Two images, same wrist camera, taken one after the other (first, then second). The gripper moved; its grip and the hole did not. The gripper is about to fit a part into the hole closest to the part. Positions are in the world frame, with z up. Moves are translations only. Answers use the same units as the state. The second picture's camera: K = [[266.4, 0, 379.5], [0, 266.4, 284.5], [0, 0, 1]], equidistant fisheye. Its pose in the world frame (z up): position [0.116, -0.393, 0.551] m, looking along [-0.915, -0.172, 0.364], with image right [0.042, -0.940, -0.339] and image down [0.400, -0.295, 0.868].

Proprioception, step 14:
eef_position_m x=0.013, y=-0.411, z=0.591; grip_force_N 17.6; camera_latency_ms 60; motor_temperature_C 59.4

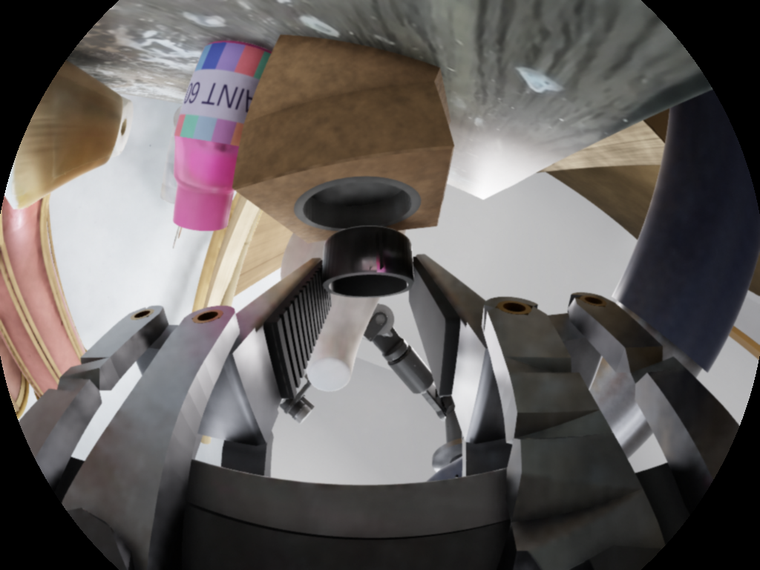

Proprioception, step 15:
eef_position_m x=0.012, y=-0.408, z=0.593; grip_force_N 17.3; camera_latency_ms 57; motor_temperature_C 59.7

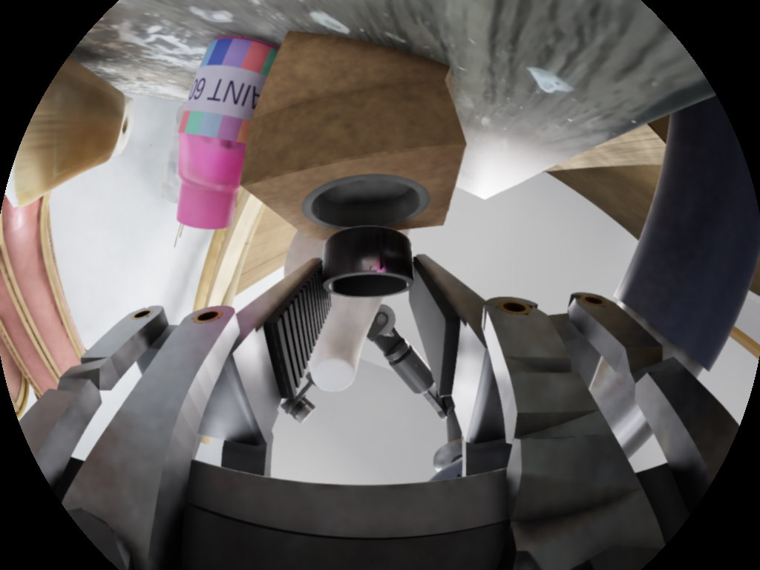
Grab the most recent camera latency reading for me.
57 ms
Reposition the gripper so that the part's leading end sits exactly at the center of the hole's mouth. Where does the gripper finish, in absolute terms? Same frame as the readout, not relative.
x=0.024, y=-0.402, z=0.577
